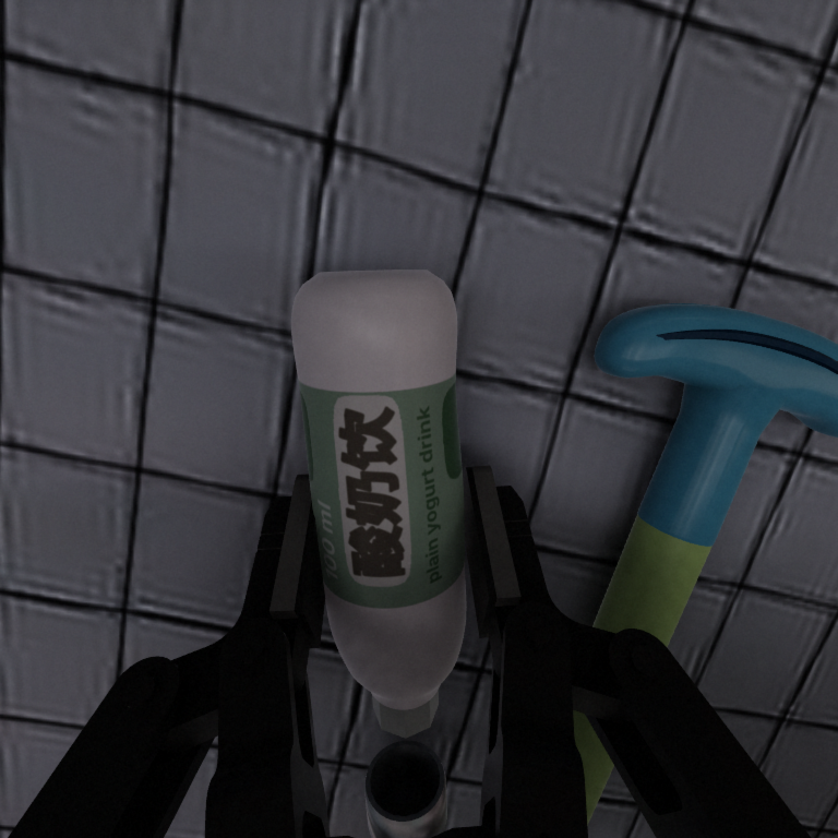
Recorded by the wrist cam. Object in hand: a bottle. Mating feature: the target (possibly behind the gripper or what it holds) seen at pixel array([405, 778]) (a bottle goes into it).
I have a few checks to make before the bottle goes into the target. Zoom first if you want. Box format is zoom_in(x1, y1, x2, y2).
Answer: zoom_in(200, 368, 670, 838)
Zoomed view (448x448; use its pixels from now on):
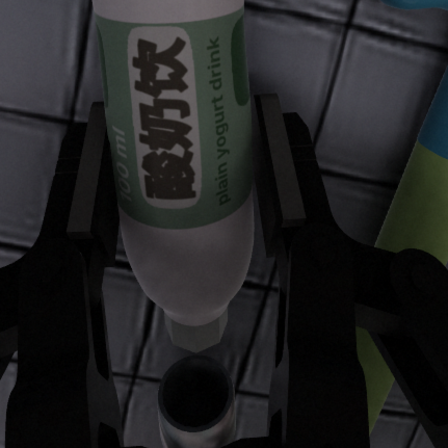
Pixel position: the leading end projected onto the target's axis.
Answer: [190, 334]
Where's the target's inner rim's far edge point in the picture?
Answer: [193, 359]
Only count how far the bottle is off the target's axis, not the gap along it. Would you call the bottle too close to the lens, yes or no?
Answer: No
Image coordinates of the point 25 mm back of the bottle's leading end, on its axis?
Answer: [192, 261]
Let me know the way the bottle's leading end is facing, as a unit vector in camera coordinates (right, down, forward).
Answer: [0.04, 0.95, 0.32]
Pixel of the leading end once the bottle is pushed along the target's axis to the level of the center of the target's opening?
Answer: [201, 376]
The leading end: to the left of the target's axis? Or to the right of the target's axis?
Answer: Right
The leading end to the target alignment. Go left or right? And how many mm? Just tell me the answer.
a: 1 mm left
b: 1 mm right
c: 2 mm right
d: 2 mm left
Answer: d
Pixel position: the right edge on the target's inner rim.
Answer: [228, 385]
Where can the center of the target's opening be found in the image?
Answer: [195, 390]
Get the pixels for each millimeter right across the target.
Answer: 3.1
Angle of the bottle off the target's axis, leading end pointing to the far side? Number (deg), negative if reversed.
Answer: +5
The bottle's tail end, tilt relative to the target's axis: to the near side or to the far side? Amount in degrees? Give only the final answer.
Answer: 5 degrees to the near side
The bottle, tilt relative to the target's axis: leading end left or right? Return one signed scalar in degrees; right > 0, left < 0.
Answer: -1
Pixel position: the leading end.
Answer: [196, 322]
